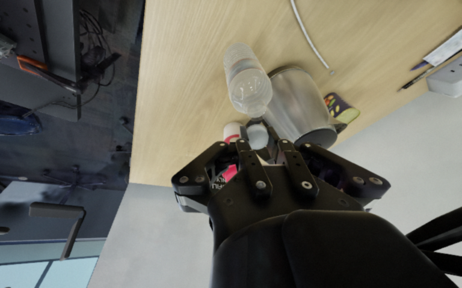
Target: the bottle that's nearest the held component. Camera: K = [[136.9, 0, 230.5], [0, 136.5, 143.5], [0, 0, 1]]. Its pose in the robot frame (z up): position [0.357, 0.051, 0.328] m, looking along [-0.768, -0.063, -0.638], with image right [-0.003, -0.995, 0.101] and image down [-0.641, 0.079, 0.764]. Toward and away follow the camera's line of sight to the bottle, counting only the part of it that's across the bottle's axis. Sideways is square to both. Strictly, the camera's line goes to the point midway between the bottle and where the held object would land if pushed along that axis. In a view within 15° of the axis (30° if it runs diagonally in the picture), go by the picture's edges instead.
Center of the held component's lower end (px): [255, 135]
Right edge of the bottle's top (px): [266, 106]
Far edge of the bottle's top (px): [258, 117]
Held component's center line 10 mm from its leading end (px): [257, 139]
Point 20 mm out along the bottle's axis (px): [260, 120]
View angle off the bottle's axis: 39 degrees
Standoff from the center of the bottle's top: 32.4 mm
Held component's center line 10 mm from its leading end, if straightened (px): [257, 141]
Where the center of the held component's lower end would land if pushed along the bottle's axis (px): [250, 118]
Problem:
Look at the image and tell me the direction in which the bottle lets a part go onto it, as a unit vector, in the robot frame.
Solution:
[0.00, 0.00, -1.00]
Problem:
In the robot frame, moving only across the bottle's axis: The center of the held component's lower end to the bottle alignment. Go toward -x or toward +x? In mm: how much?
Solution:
+x, 12.7 mm
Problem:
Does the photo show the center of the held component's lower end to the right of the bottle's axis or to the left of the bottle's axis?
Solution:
Left
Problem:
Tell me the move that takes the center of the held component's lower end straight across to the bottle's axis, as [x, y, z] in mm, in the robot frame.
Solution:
[12.7, -6.2, 0.0]
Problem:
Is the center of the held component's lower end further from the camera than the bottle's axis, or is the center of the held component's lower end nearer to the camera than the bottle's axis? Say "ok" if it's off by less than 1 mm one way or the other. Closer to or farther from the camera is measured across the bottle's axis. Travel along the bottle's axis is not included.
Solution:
Further
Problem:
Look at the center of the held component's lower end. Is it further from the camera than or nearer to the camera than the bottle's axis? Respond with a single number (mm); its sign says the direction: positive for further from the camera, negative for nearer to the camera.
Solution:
9.6
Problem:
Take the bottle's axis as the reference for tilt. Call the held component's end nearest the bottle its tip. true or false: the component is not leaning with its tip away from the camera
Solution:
false
